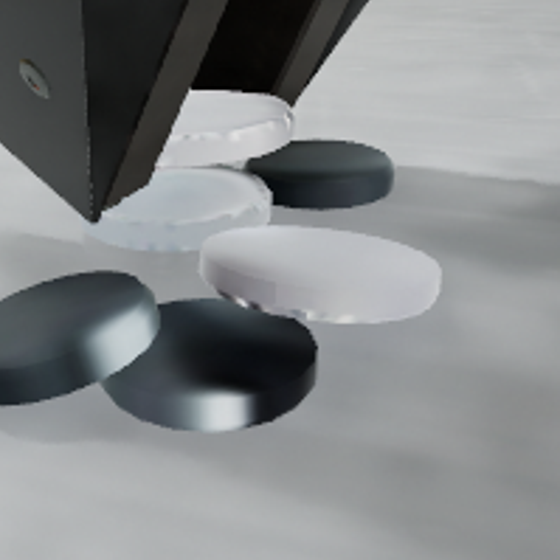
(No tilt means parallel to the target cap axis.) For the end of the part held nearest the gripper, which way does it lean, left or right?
left
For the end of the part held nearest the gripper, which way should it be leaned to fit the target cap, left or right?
right
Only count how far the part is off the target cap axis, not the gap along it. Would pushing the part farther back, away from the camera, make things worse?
No
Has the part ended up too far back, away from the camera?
No
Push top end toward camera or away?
toward
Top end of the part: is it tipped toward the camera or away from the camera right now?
away
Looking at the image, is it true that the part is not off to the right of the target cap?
No
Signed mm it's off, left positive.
-2 mm
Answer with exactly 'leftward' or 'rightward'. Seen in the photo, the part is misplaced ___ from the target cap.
rightward
